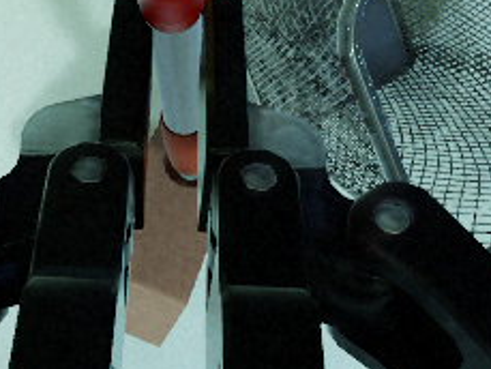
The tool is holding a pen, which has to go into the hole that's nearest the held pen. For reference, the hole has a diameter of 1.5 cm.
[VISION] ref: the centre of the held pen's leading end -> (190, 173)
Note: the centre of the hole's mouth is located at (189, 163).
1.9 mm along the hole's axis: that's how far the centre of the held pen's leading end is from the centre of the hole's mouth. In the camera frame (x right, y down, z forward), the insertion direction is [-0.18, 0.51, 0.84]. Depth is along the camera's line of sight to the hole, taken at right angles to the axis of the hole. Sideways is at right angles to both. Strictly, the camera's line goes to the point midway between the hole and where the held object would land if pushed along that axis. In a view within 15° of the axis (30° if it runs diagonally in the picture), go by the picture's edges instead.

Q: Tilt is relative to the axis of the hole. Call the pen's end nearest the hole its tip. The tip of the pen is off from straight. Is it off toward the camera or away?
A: away
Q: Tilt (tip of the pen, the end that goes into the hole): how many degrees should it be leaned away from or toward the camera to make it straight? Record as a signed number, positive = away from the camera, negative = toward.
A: -14°
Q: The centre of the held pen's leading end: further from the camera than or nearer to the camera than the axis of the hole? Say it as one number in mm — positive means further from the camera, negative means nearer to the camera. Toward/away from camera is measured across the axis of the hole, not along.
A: -4
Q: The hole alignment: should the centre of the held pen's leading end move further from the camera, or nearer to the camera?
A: Further
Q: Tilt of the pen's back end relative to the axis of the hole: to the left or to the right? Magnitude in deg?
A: Left, 7 deg
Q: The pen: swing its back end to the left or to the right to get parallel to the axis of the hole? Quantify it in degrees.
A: Right, 7 deg
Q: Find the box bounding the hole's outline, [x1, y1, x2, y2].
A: [163, 139, 214, 187]
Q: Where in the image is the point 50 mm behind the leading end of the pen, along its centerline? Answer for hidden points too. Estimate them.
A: (185, 120)
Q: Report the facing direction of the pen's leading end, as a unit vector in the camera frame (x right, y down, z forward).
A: [0.04, 0.36, 0.93]
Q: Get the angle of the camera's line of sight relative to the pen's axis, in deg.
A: 14 deg
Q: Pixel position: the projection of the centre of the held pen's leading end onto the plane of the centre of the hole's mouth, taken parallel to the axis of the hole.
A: (189, 175)
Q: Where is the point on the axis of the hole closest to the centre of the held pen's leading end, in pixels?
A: (190, 160)
